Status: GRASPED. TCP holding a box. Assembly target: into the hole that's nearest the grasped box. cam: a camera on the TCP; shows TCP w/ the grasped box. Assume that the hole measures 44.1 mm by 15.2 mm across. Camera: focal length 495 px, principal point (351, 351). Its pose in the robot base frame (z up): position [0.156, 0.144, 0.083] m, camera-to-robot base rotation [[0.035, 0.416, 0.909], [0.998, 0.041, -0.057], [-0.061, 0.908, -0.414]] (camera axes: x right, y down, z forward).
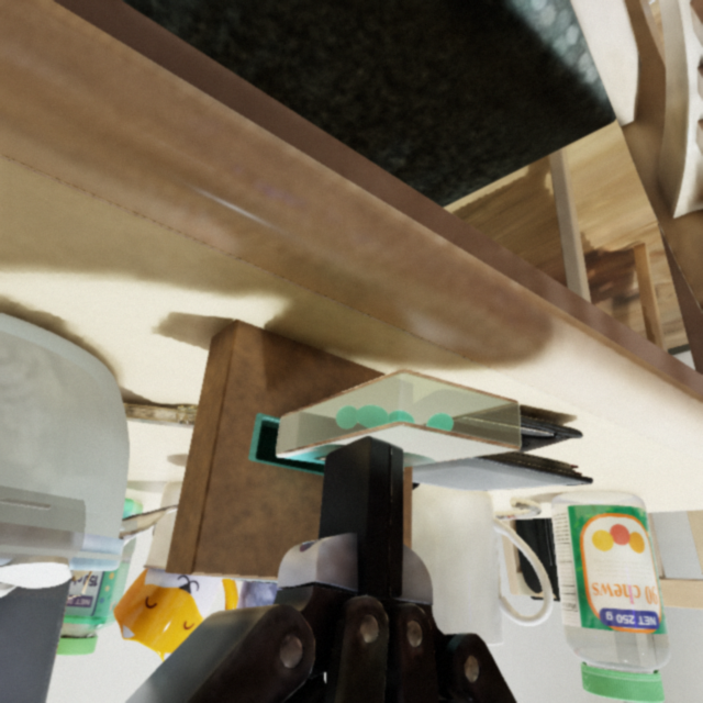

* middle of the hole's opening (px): (311, 449)
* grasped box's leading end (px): (329, 444)
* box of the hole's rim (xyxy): [255, 415, 358, 479]
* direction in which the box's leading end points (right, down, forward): [-0.54, 0.28, 0.79]
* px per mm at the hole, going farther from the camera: 2.2
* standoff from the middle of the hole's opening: 5.4 mm
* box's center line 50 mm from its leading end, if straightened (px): (429, 418)
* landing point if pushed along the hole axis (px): (321, 446)
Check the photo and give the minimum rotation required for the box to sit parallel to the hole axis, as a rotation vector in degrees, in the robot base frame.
[-2, -2, -5]
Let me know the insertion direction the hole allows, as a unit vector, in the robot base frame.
[0.76, -0.64, 0.00]
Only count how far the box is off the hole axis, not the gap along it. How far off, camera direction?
4.6 mm too far from the camera.
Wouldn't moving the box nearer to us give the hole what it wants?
Yes
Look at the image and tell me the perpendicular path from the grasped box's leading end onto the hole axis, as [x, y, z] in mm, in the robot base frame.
[-2.7, -3.2, 1.8]
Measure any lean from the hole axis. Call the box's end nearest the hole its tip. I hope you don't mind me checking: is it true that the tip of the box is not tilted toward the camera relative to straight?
Yes
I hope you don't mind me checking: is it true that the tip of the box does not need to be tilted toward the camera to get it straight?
No
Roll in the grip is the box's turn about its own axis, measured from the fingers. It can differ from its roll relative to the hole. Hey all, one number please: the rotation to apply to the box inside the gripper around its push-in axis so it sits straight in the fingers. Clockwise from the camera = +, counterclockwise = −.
7.6°
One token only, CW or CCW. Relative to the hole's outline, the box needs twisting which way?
CW
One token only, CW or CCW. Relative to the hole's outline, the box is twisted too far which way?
CCW
